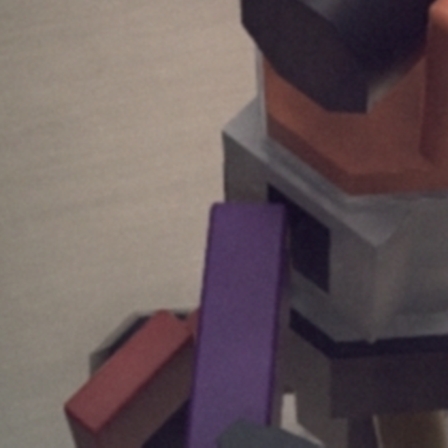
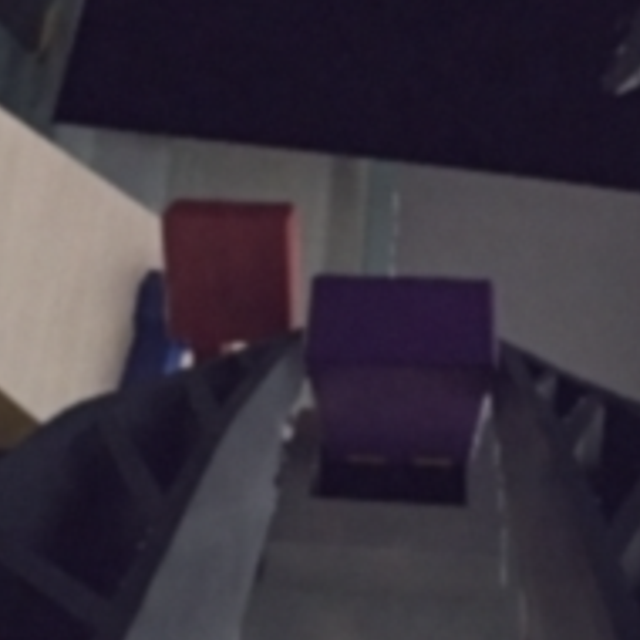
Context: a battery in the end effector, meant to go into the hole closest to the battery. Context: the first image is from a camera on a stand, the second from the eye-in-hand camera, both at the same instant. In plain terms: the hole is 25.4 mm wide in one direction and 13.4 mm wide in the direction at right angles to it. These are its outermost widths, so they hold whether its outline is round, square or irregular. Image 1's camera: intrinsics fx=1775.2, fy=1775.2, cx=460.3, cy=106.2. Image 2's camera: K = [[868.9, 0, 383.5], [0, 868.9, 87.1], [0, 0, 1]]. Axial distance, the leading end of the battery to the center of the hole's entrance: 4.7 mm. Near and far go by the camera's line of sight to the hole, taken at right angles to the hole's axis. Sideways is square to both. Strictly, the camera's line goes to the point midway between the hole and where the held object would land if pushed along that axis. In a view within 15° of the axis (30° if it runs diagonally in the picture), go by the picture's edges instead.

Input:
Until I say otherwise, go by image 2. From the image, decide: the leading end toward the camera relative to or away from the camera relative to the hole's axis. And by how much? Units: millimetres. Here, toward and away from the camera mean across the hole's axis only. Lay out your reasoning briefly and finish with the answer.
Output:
Image 2: leading end at (400, 427), hole at (389, 473)
Image 1: leading end at (253, 236), hole at (298, 241)
Let g be the gap along the axis, d the offset away from image 2's camera, and s the offset to the right in image 2
s ≈ 1.8 mm
In image 2 it looks 7.1 mm out along the axis: 0.76 g + 0.64 d = 7.1
In image 1 it looks -5.7 mm across the axis (right is positive): -0.93 d - 0.38 s = -5.7
Solving: g = 4.8 mm, d = 5.4 mm
So: Away, 5.4 mm
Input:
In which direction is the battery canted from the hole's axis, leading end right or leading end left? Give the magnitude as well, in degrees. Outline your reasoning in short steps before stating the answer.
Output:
Leading end at (400, 427)
30 mm back along its center line: (401, 368)
If it were straight, that would be at (403, 268)
The difference has a component of 1.6 px left
At about 6.62 px/mm, that's 1.6 / 6.62 = 0.2 mm
Its tail end leans asin(0.2 / 30) = 0° that way
So: 0°
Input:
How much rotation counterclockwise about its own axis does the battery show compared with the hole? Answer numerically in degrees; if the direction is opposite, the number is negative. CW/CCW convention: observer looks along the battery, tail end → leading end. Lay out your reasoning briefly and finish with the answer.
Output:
Across its leading end, its midline runs from (330, 425) to (471, 430)
Matched to the hole, that would run from (330, 422) to (471, 432)
So it's rolled about 2° counterclockwise
So: 2
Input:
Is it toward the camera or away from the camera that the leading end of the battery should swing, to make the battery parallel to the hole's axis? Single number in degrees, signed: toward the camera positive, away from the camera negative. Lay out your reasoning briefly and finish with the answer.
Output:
If it were straight, the battery would be seen about 52° from end-on
It's seen about 15° from end-on
Its tail end leans 52 - 15 = 37° toward the camera, so its leading end points away from the camera
So: 37
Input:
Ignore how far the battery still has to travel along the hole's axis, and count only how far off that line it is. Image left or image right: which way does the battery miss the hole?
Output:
Image right
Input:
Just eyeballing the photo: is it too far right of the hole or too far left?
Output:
It's too far right.
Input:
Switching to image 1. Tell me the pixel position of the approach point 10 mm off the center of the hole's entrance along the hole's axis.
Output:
(257, 283)
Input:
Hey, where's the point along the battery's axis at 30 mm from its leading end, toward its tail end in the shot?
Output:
(237, 410)
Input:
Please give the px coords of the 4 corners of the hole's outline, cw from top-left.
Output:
(265, 179), (330, 229), (330, 299), (269, 252)
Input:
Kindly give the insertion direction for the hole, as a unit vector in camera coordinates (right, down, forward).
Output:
[0.62, -0.65, 0.44]
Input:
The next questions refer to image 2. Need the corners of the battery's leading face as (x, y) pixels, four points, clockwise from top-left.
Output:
(333, 389), (471, 394), (472, 467), (327, 462)
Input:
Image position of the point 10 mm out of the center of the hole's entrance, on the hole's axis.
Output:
(390, 421)
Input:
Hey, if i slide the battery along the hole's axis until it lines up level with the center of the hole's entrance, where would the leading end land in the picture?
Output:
(400, 450)
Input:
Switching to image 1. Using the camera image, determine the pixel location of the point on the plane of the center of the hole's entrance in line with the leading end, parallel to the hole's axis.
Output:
(272, 217)
